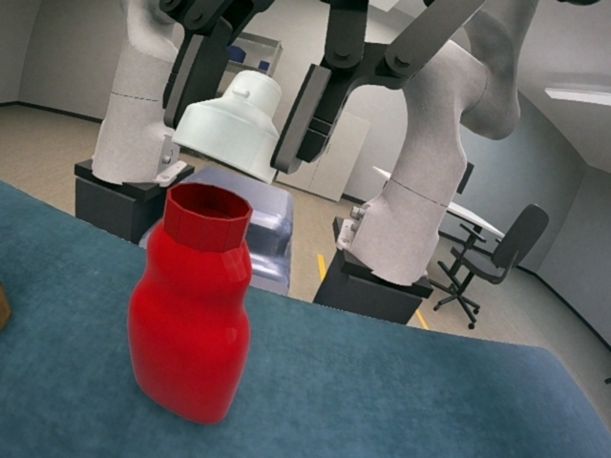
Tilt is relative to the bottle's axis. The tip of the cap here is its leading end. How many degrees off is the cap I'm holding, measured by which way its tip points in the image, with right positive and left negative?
-9°

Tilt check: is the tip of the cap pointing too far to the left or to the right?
left

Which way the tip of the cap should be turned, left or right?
It should be turned to the right.

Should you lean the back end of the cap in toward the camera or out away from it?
toward
